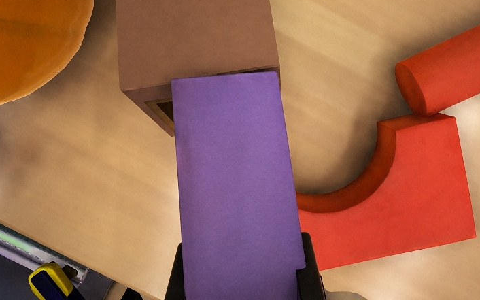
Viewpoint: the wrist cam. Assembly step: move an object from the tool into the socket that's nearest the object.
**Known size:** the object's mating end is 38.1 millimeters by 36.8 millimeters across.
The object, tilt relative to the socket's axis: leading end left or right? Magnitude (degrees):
0°
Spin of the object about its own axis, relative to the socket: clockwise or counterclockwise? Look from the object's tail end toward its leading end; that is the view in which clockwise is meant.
Clockwise
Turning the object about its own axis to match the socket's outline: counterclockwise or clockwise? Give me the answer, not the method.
Counterclockwise
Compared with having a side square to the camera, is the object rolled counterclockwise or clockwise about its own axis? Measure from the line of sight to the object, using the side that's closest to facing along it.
Clockwise
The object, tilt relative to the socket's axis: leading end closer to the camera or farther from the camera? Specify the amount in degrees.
Farther, 1°
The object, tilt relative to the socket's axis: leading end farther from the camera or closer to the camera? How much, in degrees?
Farther, 1°
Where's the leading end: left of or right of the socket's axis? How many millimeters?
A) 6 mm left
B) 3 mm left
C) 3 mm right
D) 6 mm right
D
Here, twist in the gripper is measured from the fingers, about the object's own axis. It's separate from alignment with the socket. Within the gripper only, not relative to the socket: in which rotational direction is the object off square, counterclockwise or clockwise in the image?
Clockwise
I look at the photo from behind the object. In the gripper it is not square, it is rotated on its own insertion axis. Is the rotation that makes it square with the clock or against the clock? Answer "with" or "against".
against
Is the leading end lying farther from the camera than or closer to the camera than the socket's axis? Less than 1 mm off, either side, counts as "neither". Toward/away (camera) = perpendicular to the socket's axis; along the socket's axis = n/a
Closer
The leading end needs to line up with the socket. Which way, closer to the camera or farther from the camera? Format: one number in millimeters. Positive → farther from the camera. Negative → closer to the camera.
25
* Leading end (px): (222, 95)
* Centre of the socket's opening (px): (210, 111)
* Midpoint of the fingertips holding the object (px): (246, 256)
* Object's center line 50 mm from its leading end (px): (237, 227)
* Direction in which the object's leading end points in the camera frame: [-0.12, -0.95, 0.28]
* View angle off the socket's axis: 71°
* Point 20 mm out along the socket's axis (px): (215, 155)
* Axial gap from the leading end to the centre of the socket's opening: 3 mm
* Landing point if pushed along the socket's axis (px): (222, 88)
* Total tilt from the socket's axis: 1°
